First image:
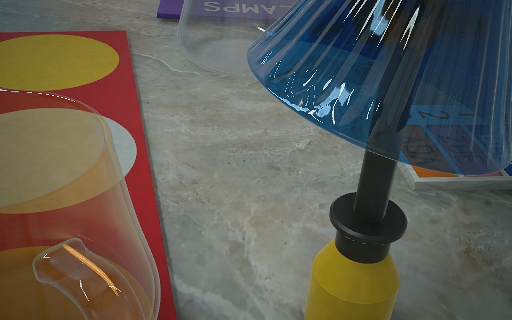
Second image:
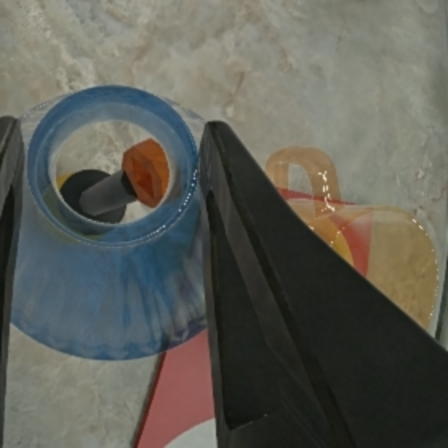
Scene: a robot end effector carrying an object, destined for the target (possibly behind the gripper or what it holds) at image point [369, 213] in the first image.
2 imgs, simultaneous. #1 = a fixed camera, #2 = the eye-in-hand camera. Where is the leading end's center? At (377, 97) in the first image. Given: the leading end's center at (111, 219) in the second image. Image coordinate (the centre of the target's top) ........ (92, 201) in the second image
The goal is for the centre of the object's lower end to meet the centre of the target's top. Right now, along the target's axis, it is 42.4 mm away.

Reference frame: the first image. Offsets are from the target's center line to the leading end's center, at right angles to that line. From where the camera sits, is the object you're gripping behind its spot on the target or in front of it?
Behind
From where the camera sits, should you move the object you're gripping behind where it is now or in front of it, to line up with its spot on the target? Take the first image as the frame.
In front
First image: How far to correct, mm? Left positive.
-5.6 mm
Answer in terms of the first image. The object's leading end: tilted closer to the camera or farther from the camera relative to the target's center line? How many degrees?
7 degrees closer
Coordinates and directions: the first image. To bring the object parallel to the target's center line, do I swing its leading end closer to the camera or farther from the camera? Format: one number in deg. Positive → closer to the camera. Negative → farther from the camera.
-7
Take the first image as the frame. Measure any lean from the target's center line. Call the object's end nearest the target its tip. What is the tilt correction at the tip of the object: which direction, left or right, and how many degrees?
Right, 12°
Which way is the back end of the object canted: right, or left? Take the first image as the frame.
It's canted right.
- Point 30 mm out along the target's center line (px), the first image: (384, 144)
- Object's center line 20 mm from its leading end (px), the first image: (401, 45)
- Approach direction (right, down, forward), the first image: [-0.07, 0.84, 0.53]
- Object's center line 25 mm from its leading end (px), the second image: (111, 208)
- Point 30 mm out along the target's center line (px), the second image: (110, 193)
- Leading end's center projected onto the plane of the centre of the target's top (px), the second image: (86, 225)
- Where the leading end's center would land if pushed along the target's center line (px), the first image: (357, 196)
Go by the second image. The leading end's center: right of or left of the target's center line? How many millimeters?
2.5 mm left
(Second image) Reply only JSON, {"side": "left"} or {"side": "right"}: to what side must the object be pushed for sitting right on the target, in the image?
{"side": "right"}
